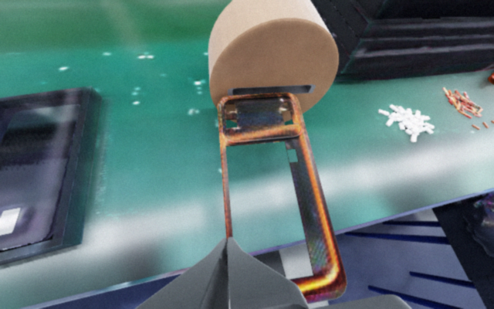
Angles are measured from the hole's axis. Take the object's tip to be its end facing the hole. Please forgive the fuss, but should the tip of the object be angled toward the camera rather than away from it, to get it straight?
No
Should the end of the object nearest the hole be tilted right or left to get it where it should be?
left
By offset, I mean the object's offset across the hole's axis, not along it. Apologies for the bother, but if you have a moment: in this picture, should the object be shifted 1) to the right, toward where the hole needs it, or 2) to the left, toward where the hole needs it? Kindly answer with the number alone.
1
